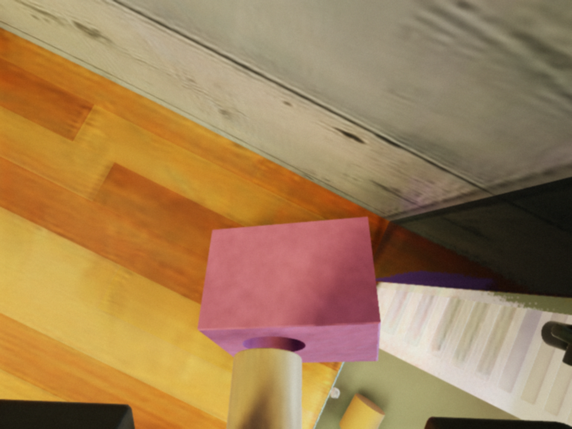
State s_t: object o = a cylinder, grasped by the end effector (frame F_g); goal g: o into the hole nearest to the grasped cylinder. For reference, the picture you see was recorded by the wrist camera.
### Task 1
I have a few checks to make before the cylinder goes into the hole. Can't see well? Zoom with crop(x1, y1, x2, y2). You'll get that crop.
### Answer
crop(180, 249, 360, 429)
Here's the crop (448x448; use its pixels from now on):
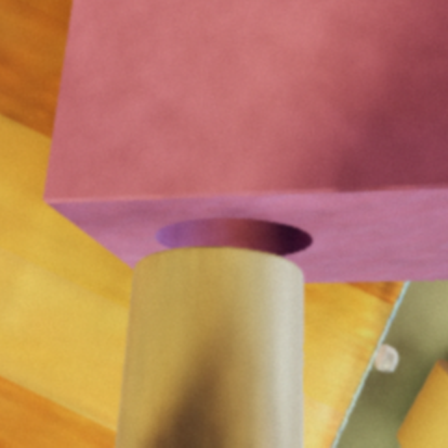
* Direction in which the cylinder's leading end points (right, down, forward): [0.02, -0.80, 0.59]

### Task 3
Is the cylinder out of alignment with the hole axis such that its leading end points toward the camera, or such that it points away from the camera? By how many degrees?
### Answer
Away, 3 deg

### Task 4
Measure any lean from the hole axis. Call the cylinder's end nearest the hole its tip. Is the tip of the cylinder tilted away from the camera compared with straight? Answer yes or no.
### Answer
yes

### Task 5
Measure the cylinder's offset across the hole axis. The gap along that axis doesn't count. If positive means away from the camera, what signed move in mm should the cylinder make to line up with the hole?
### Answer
+18.1 mm

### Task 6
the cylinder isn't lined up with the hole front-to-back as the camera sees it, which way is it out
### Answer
forward, toward the camera
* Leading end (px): (218, 270)
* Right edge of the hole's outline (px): (312, 242)
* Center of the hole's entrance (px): (233, 239)
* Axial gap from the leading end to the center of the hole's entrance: 9.7 mm
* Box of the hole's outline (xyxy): [154, 218, 312, 258]
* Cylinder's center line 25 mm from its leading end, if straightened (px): (211, 437)

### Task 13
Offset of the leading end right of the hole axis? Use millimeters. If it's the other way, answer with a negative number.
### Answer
-2.5
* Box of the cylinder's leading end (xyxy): [134, 244, 303, 292]
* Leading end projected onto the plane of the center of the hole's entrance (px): (221, 213)
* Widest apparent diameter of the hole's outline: 157 px
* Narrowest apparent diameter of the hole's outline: 40 px
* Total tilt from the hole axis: 3 deg
